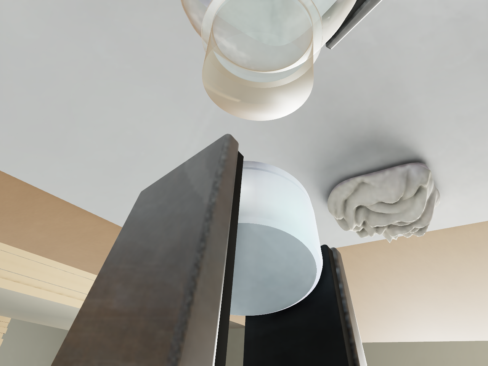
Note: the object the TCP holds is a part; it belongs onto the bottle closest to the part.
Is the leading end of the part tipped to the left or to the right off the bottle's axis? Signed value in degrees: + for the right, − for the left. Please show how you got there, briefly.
Leading end at (245, 215)
20 mm back along its center line: (243, 273)
If it were straight, that would be at (238, 286)
The difference has a component of 3.9 px to the right
At about 4.1 px/mm, that's 3.9 / 4.1 = 1.0 mm
Its rear end leans asin(1.0 / 20) = 3° that way, so its leading end points to the left
Answer: -3
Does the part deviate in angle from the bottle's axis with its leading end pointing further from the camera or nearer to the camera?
Further
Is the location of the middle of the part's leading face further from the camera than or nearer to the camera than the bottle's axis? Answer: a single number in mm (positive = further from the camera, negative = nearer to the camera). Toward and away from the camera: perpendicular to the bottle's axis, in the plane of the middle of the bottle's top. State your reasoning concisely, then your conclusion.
Leading end at (245, 215), bottle at (257, 82)
Gap along the axis ≈ 35.5 mm
Pushed straight on, it lands at (254, 121)
Its miss has a component of 39.2 px further from the camera
Scale that way ≈ 2.31 px/mm
Offset = 39.2 / 2.31 = 17.0 mm
Answer: 17.0
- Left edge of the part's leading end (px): (178, 211)
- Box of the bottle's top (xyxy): [202, 32, 313, 120]
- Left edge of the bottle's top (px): (201, 77)
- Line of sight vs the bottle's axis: 41°
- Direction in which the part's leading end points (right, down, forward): [0.02, -0.61, 0.79]
